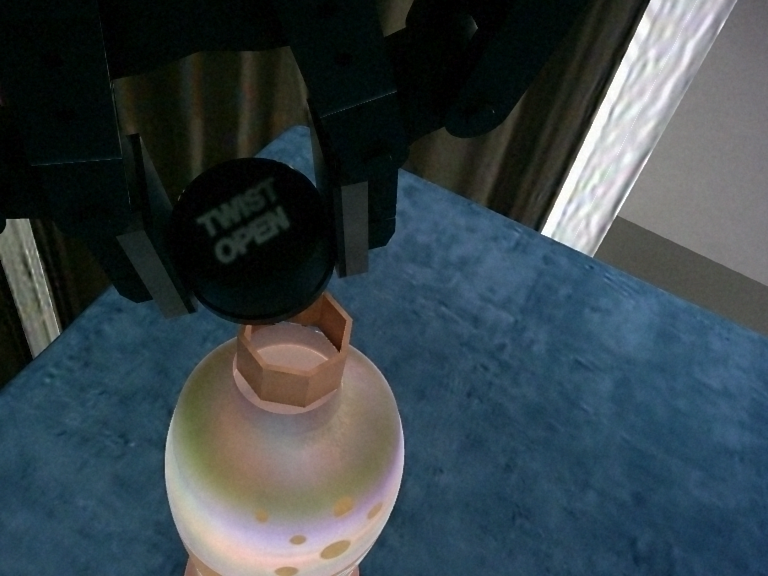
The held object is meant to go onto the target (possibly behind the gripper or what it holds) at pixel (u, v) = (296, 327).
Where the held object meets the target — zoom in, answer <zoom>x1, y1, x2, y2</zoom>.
<zoom>110, 90, 440, 420</zoom>
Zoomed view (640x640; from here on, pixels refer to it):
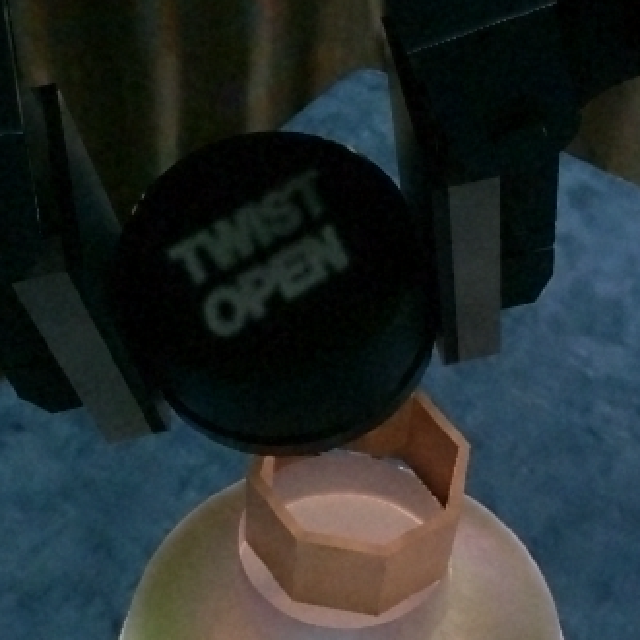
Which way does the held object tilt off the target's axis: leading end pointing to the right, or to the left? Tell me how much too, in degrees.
right, 9°
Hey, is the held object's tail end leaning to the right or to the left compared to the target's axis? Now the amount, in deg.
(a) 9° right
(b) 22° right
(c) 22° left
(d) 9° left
d
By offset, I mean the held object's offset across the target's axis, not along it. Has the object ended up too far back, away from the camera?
Yes
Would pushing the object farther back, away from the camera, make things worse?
Yes
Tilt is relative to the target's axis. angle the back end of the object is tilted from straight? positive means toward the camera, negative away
+14°
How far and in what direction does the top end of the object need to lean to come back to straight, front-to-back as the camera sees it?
14° away from the camera
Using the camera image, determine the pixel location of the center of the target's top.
(361, 460)
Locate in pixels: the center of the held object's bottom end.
(292, 324)
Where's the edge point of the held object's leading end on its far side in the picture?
(300, 202)
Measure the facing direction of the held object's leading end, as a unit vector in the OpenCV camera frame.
[-0.01, 0.44, 0.90]
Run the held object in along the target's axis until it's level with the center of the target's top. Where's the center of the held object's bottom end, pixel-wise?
(286, 416)
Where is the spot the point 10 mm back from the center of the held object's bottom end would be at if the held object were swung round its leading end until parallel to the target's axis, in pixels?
(296, 263)
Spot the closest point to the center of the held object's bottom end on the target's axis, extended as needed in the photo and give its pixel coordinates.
(373, 370)
